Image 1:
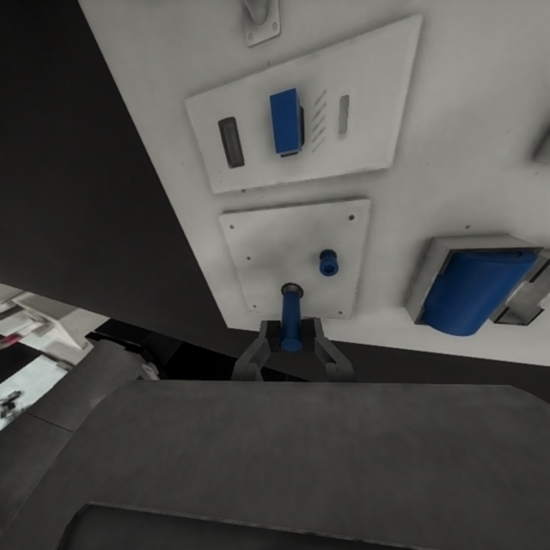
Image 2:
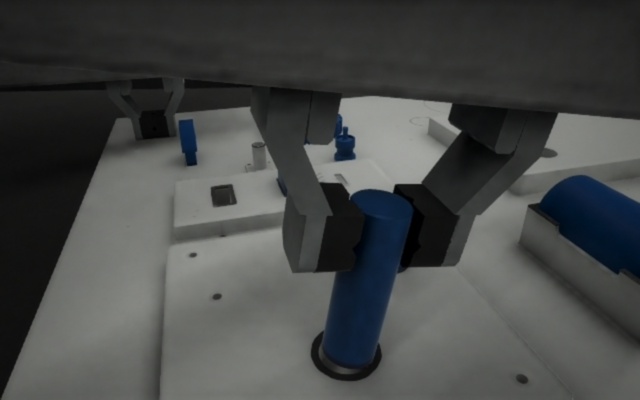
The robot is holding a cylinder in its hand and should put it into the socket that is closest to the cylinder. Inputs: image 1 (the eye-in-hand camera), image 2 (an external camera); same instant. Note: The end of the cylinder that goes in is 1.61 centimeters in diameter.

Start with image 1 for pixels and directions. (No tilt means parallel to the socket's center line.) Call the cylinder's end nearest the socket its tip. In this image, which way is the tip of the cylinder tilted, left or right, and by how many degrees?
Left, 9 degrees
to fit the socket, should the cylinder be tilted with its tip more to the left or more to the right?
right
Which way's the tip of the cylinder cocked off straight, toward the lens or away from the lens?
Away
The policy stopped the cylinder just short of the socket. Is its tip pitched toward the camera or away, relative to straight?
Its tip is pitched away from the camera.
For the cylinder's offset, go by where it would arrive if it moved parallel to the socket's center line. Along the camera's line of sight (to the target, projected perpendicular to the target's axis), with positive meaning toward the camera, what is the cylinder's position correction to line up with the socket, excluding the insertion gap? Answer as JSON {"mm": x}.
{"mm": 3}
